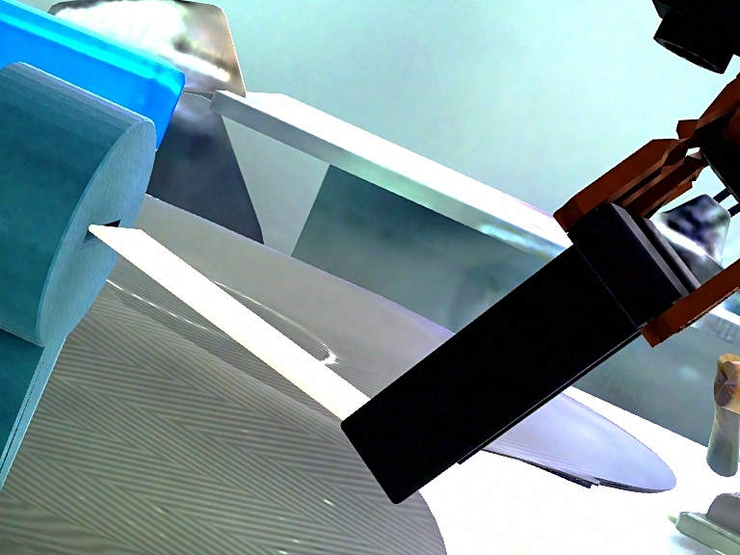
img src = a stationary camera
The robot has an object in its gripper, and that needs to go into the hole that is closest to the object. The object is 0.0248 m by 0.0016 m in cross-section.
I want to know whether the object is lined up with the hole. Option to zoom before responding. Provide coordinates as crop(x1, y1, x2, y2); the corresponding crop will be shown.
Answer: crop(0, 30, 450, 480)
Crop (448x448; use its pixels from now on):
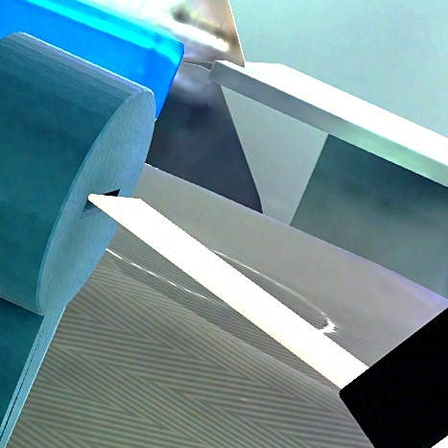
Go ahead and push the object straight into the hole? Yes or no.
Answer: No. Swing the object's back end 11 degrees up in the image and 13 degrees away from the camera, pivoting on its leading end. Move the object 3 mm down in the image and 4 mm away from the camera. Then guide it straight in.
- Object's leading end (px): [114, 198]
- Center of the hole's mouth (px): [100, 203]
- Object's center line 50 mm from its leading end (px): [265, 311]
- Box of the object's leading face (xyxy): [87, 193, 139, 203]
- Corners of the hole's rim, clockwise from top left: [87, 198], [120, 188], [112, 208], [78, 219]
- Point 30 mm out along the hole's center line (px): [206, 251]
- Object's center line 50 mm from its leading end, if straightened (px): [293, 279]
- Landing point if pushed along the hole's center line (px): [101, 192]
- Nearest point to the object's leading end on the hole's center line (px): [113, 209]
